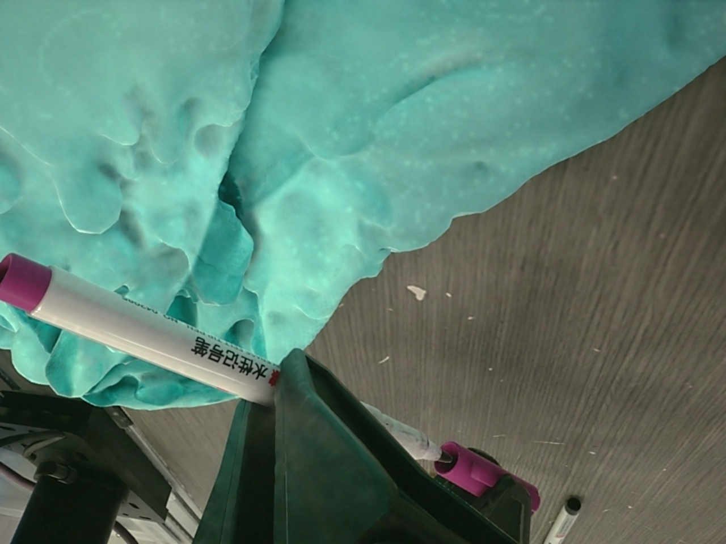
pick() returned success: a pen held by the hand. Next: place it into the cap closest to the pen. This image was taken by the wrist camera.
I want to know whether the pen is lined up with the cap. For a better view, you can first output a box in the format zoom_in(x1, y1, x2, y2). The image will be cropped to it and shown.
zoom_in(390, 380, 520, 510)
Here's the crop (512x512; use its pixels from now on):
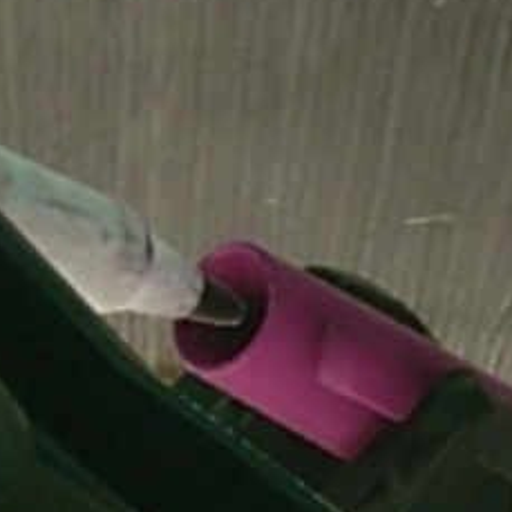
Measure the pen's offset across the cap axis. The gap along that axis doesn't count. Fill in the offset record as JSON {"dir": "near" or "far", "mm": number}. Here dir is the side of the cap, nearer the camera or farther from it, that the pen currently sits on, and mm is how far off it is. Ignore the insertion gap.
{"dir": "near", "mm": 3.5}
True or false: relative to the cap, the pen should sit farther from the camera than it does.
True
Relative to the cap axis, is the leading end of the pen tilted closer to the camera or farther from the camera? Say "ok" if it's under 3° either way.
Farther
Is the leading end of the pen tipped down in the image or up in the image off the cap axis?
Up
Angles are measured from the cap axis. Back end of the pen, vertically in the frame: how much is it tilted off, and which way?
5°, down
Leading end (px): [239, 313]
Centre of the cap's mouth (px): [222, 306]
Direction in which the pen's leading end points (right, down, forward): [0.67, 0.41, 0.62]
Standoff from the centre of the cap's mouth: 1.5 mm
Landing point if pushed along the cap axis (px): [251, 320]
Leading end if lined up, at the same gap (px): [210, 299]
